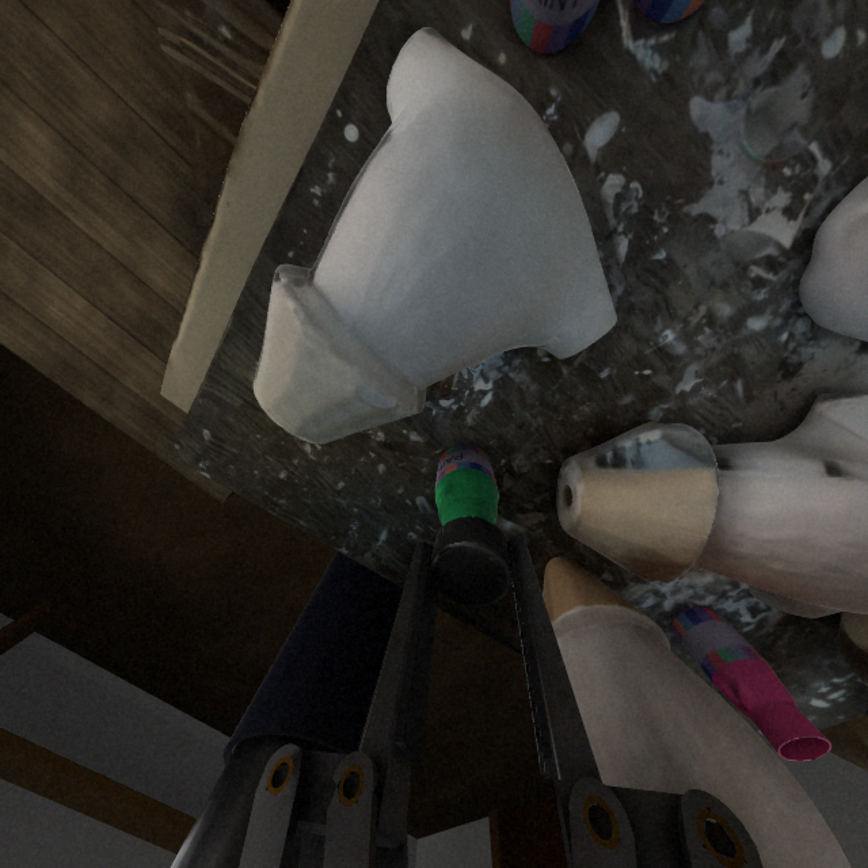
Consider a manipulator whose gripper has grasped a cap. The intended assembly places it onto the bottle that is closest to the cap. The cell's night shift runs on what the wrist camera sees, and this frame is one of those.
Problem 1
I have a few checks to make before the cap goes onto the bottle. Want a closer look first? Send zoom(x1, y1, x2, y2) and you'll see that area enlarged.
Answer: zoom(410, 480, 550, 620)
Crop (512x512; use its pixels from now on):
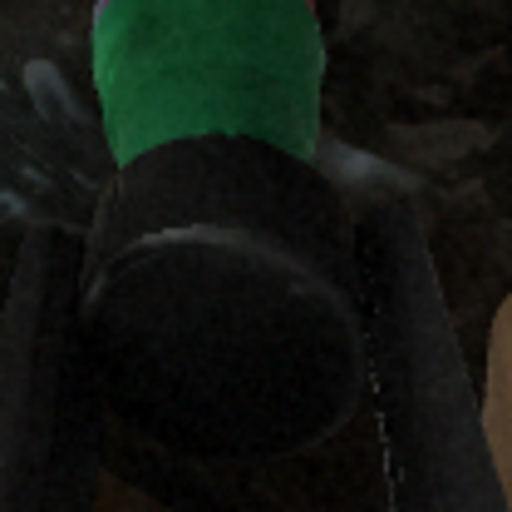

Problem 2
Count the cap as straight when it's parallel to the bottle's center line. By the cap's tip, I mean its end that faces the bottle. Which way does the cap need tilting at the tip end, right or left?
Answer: Left

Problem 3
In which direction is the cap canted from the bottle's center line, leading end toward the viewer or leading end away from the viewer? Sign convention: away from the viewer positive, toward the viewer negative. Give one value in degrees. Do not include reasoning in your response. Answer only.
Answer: 1.0
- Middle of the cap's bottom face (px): (224, 246)
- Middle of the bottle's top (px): (217, 219)
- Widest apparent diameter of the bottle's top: 210 px
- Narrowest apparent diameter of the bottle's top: 167 px
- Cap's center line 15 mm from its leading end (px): (219, 338)
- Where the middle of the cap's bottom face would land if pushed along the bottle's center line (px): (222, 232)
